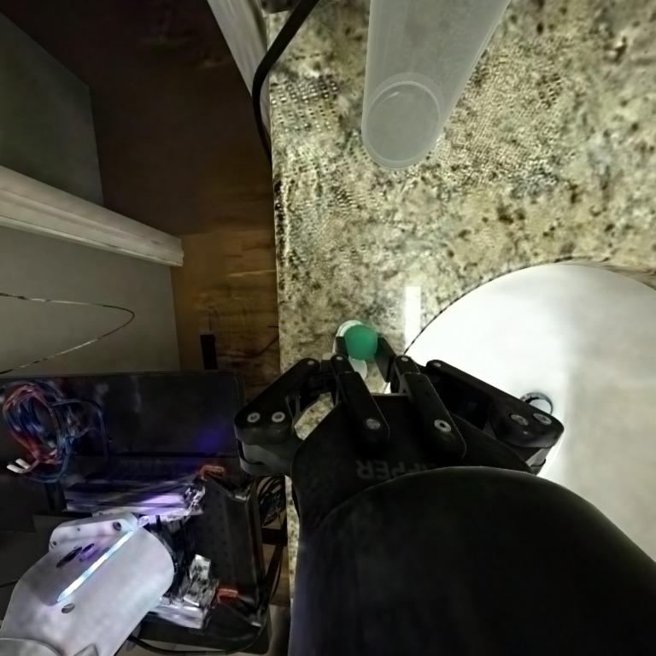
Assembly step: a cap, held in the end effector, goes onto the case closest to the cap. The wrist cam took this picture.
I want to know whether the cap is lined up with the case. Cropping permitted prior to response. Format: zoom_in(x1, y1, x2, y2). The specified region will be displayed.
zoom_in(310, 290, 410, 390)
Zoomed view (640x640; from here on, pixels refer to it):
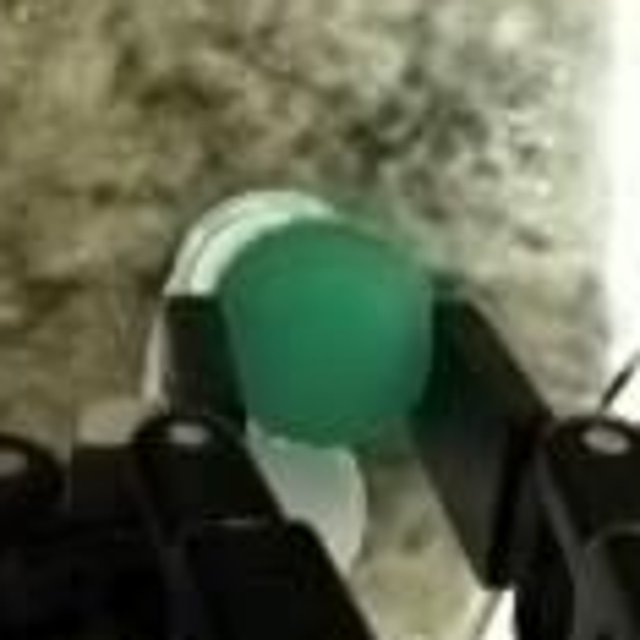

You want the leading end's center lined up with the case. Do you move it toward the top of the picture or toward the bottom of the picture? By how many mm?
3.4 mm up

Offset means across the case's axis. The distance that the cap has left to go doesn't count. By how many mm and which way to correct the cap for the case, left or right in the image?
5.8 mm left

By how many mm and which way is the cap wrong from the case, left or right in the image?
5.8 mm right

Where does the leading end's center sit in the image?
(316, 327)

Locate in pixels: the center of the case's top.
(273, 296)

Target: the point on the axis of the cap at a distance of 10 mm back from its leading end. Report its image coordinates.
(325, 348)

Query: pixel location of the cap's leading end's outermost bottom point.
(312, 435)

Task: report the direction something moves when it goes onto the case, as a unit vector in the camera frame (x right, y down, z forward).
[0.11, -0.10, 0.99]

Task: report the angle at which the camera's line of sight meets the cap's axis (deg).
17.3

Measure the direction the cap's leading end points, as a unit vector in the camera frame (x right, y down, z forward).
[0.04, -0.21, 0.98]

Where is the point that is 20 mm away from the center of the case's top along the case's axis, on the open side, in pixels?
(276, 319)

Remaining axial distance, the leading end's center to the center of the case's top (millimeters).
Can't tell exactly from nearly end-on: roughly 0 to 15 mm. A look from the side would settle it.

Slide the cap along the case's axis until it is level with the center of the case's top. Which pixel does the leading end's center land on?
(314, 320)
